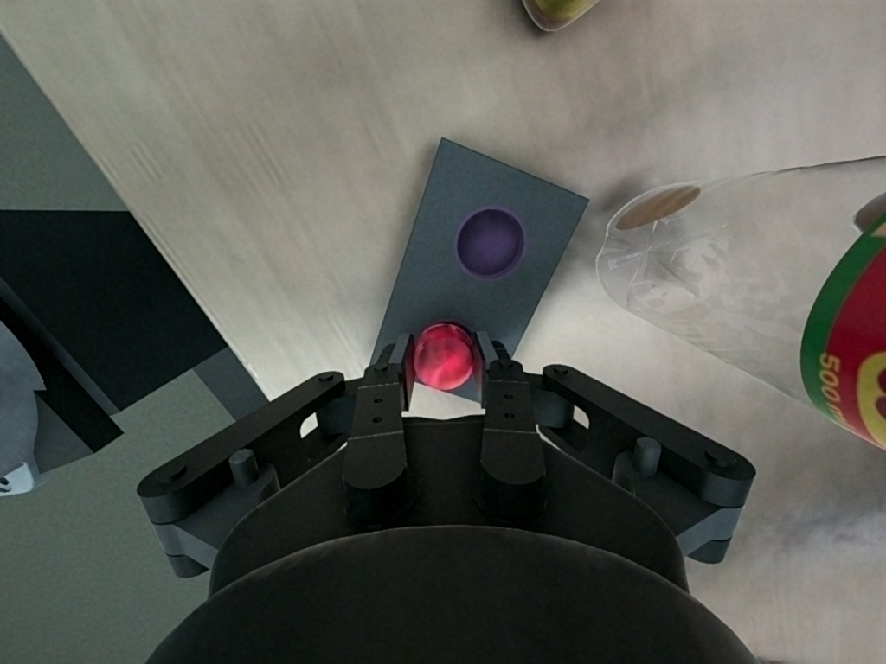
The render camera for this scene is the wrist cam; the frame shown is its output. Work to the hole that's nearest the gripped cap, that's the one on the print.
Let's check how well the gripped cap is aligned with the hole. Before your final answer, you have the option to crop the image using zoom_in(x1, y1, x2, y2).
zoom_in(410, 290, 520, 400)
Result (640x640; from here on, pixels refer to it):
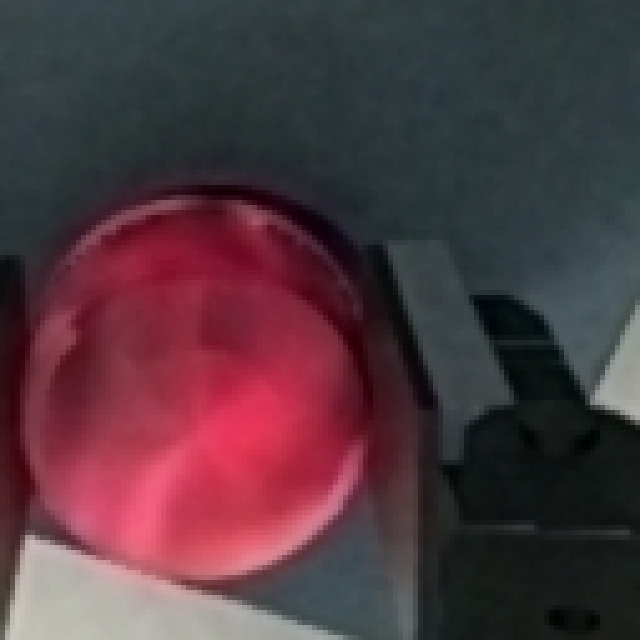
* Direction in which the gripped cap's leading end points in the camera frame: [0.01, -0.35, 0.94]
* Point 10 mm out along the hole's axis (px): (219, 393)
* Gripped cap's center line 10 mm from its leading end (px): (196, 399)
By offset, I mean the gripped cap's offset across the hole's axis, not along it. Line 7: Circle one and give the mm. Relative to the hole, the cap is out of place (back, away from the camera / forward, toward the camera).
Forward, toward the camera, 3.1 mm
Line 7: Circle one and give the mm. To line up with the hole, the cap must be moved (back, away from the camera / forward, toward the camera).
Back, away from the camera, 3.1 mm
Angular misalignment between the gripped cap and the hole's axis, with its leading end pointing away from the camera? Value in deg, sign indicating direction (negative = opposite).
0
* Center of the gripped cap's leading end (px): (197, 352)
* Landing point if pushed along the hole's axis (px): (197, 319)
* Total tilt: 0°
